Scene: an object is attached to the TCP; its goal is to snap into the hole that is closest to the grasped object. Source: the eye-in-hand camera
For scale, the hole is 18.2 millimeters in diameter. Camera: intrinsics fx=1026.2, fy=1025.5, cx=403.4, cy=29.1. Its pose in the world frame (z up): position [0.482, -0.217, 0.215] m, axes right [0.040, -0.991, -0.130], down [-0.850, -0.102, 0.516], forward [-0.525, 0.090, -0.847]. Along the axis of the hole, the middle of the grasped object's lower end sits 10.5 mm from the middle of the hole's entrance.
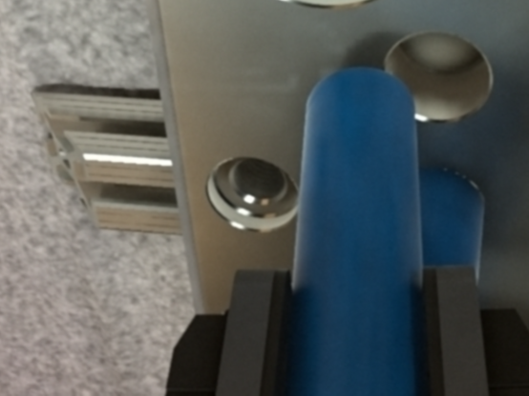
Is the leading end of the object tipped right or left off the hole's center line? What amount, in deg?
9.8° left
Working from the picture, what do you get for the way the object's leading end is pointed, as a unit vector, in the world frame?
[0.11, 0.16, -0.98]
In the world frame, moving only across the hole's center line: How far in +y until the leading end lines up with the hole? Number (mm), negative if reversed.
-11.7
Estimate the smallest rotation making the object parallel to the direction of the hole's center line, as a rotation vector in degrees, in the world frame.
[-9, 6, 0]
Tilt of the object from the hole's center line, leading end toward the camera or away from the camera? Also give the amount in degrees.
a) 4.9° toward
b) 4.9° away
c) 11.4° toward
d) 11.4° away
a
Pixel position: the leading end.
(361, 106)
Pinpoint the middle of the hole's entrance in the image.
(436, 77)
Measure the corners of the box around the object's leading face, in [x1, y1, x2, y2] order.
[306, 64, 415, 145]
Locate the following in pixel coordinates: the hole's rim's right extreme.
(488, 89)
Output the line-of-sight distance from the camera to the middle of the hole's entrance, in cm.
18.0 cm
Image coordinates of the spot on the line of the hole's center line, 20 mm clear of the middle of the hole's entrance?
(423, 147)
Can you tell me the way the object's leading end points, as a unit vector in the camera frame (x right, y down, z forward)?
[-0.02, -0.62, 0.79]
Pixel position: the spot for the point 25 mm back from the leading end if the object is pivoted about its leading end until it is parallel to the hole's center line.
(332, 205)
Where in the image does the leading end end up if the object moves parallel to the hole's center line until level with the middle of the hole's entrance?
(370, 71)
